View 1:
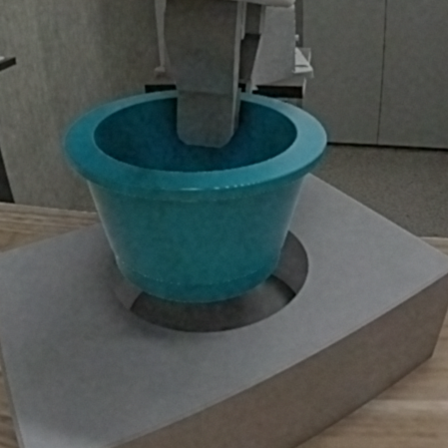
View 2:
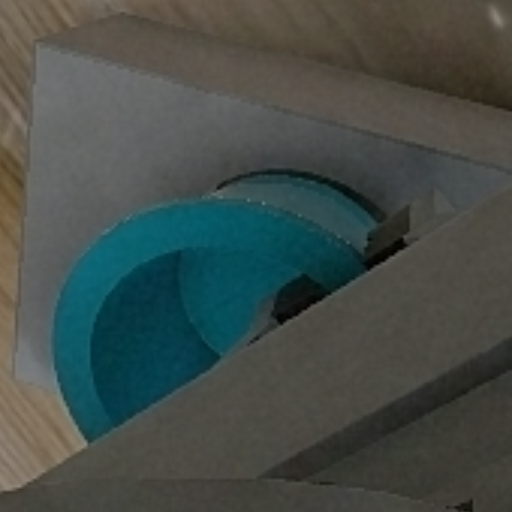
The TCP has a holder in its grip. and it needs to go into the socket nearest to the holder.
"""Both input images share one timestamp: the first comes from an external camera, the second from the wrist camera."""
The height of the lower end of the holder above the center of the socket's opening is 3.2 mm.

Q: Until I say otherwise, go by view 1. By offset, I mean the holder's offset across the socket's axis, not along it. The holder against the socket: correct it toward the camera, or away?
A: toward the camera
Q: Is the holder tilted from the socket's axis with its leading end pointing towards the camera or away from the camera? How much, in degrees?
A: away, 1°
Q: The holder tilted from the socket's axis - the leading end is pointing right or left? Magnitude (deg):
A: left, 4°
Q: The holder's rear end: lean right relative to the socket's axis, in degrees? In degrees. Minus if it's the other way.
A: 4
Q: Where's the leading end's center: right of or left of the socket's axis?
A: left
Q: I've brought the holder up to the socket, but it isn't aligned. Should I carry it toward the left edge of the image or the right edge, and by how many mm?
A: The right edge, 3 mm
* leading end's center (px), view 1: [197, 247]
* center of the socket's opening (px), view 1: [209, 261]
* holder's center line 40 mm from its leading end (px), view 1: [195, 134]
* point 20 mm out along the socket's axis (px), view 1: [204, 209]
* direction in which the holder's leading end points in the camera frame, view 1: [-0.03, 0.89, 0.45]
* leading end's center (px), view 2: [285, 286]
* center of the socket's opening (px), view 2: [290, 301]
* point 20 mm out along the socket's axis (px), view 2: [264, 339]
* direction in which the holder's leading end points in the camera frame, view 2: [0.27, -0.43, 0.86]
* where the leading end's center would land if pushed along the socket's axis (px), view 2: [289, 280]
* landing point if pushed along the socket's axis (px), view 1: [198, 254]
